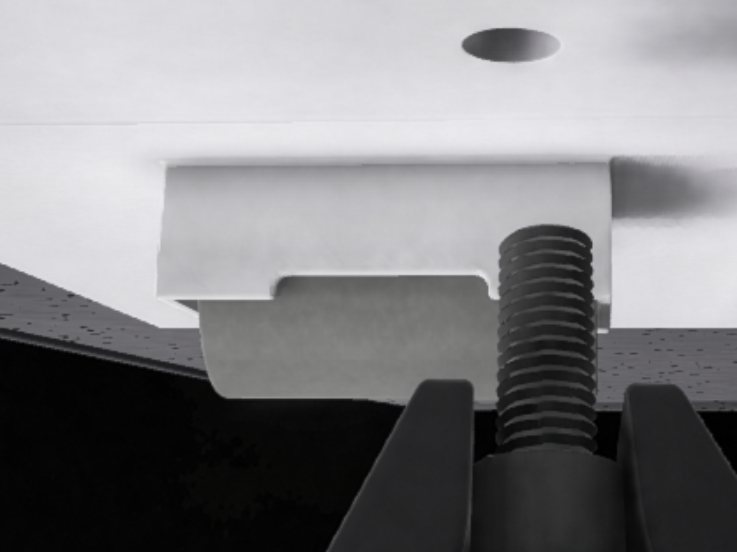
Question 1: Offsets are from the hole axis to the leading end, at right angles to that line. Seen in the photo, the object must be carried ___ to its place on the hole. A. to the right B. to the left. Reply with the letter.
B

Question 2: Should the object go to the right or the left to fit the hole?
It should go to the left.

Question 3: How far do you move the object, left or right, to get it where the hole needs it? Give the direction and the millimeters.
3.1 mm left

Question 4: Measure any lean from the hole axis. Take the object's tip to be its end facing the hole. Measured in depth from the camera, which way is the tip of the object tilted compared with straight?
Away from the camera

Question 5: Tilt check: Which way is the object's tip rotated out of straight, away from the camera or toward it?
The tip is rotated 15.5° away from the camera.

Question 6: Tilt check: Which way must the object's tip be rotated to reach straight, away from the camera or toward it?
The tip must be rotated 15.5° toward the camera.
